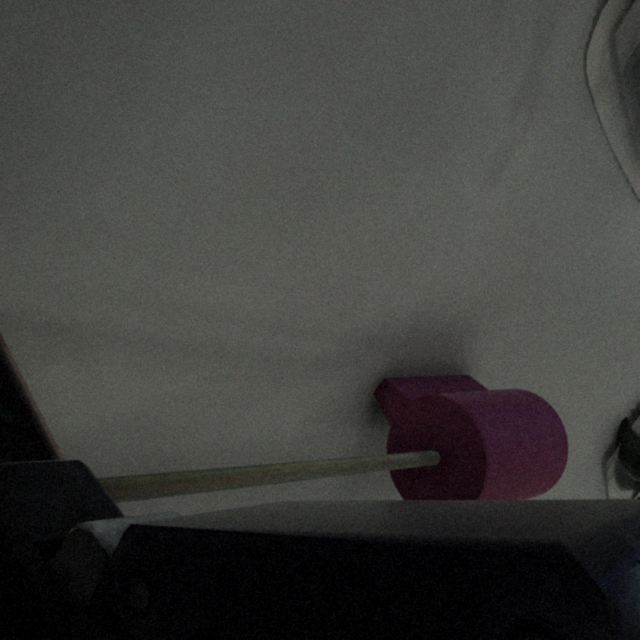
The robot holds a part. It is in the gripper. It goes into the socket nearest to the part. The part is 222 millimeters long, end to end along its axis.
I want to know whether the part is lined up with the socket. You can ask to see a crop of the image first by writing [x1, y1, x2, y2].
[370, 410, 470, 510]
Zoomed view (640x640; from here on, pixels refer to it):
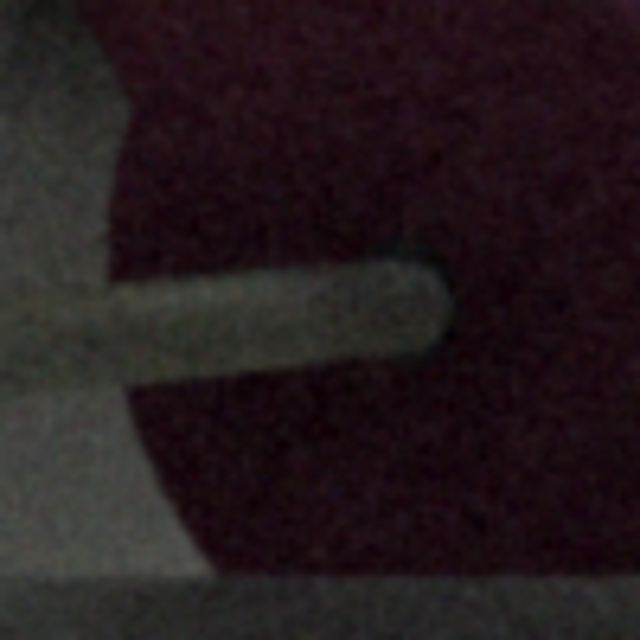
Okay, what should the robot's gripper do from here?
Swing the part's tail end 2 degrees toward the bottom of the picture and 5 degrees to the far side, pivoting on its leading end. Move the part 2 mm to the far side. Then slide it straight in.
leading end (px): (425, 303)
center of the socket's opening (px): (406, 301)
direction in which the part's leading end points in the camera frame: [0.67, 0.09, 0.74]
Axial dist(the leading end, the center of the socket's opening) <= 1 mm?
yes
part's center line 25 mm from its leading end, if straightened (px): (102, 358)
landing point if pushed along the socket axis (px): (434, 301)
